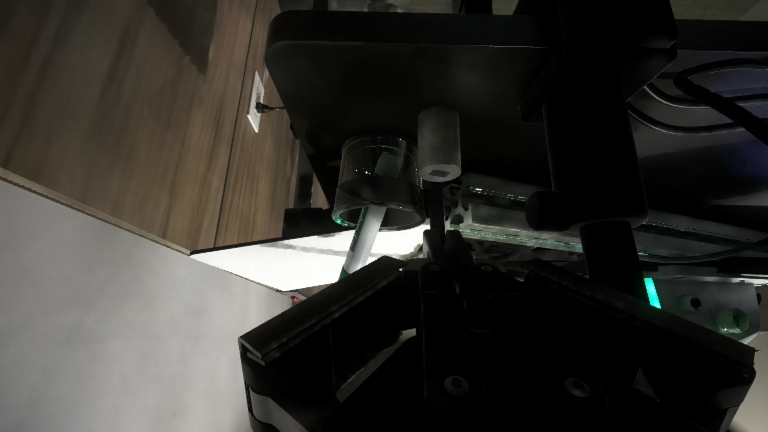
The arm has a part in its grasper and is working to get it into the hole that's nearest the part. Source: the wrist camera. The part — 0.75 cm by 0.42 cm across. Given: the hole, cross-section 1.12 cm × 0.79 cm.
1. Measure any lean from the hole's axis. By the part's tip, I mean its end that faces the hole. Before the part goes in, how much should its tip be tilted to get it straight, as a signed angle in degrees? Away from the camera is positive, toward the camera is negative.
-13°
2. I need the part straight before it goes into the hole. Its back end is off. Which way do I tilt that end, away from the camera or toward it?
Away from the camera.
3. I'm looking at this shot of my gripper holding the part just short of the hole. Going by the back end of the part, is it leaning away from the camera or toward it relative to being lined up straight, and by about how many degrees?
Toward the camera, 13°
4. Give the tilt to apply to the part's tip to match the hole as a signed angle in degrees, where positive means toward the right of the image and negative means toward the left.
+2°
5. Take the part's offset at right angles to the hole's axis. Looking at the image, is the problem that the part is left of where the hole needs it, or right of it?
It's left of it.
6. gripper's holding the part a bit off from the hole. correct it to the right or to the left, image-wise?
to the right
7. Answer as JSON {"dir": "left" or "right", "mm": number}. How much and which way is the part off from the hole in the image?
{"dir": "left", "mm": 2.7}
